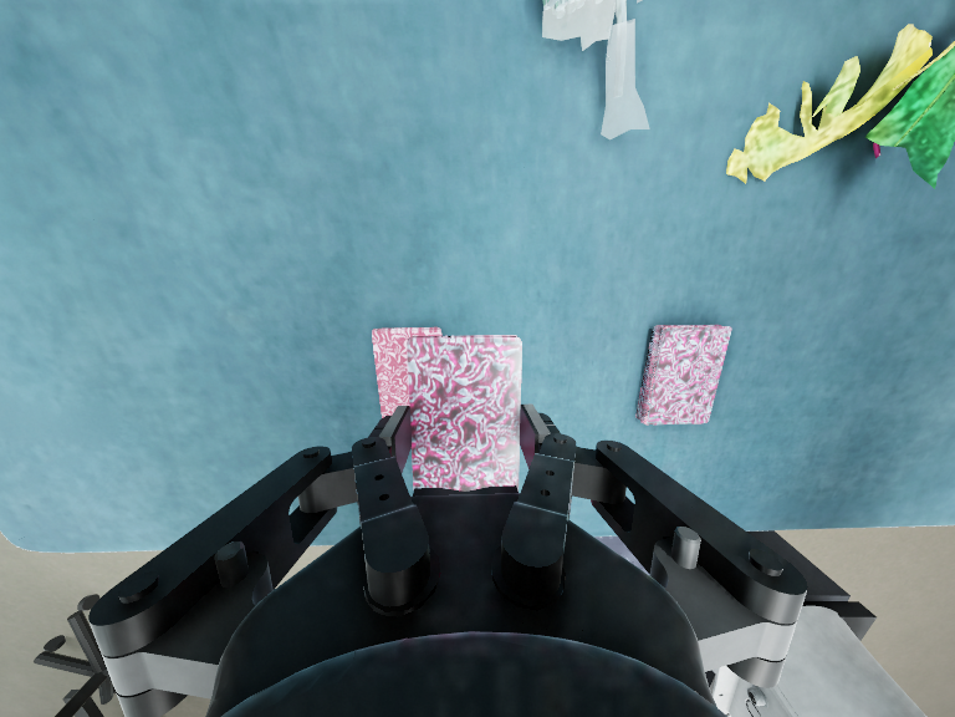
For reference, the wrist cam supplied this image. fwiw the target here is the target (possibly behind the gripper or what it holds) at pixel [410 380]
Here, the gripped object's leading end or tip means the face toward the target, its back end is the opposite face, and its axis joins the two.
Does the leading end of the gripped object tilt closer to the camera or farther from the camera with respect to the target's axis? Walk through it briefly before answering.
Leading end at (465, 418)
10 mm back along its center line: (465, 426)
If it were straight, that would be at (465, 428)
The difference has a component of 2.2 px closer to the camera
At about 1.78 px/mm, that's 2.2 / 1.78 = 1.2 mm
Its back end leans asin(1.2 / 10) = 7° that way, so its leading end points farther from the camera
=> farther
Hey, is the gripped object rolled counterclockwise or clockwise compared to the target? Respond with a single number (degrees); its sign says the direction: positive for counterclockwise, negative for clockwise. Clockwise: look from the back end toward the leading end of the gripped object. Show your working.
Across its leading end, its midline runs from (411, 420) to (518, 417)
Matched to the target, that would run from (411, 420) to (518, 417)
So it's rolled about 0°
=> 0
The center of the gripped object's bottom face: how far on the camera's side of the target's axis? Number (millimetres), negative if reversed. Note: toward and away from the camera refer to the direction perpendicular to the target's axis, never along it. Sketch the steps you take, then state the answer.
Leading end at (465, 418), target at (410, 380)
Gap along the axis ≈ 97.7 mm
Pushed straight on, it lands at (466, 362)
Its miss has a component of 32.4 px closer to the camera
Scale that way ≈ 1.08 px/mm
Offset = 32.4 / 1.08 = 30.0 mm
=> 30.0
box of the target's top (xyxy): [370, 329, 446, 427]
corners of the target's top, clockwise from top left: (370, 330), (441, 329), (446, 425), (382, 427)
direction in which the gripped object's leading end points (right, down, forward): [-0.04, -0.17, 0.99]
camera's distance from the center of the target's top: 25.7 cm
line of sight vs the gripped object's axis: 22 degrees
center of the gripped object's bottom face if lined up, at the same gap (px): (376, 446)
